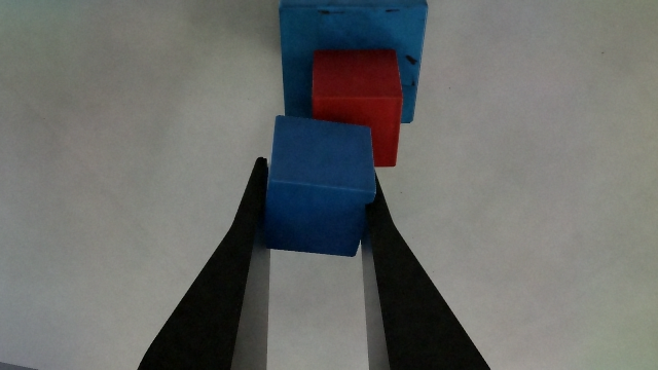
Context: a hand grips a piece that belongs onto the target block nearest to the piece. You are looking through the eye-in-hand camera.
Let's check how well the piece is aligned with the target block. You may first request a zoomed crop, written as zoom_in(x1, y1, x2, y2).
zoom_in(170, 0, 480, 310)
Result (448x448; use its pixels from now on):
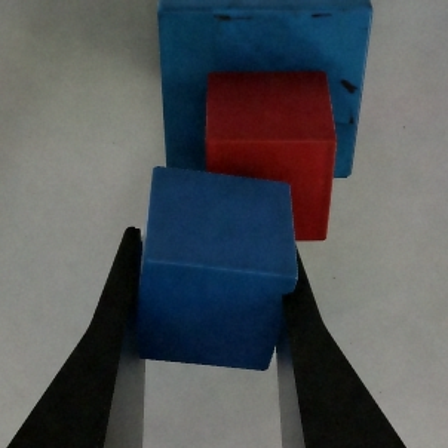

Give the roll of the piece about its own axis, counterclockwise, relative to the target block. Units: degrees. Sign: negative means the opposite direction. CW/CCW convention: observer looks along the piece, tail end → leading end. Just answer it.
-10

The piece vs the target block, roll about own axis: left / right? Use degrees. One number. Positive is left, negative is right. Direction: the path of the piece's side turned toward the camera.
-10

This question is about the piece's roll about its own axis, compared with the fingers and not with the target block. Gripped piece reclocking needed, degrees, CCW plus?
+11°

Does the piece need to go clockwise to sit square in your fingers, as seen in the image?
No

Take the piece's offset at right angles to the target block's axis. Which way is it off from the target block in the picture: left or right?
Left

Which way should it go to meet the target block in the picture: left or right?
Right

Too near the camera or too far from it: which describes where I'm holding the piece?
Too far from it.

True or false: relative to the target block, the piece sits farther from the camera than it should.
True
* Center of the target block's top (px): x=269, y=194
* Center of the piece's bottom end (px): x=211, y=223
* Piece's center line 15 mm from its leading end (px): x=211, y=271
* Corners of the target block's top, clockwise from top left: x=204, y=140, x=338, y=139, x=326, y=242, x=207, y=243
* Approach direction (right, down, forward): [-0.01, -0.69, 0.72]

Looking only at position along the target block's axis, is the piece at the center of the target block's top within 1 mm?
No
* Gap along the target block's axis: 8.3 mm
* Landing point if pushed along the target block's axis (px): x=211, y=200
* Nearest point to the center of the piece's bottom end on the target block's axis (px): x=270, y=218
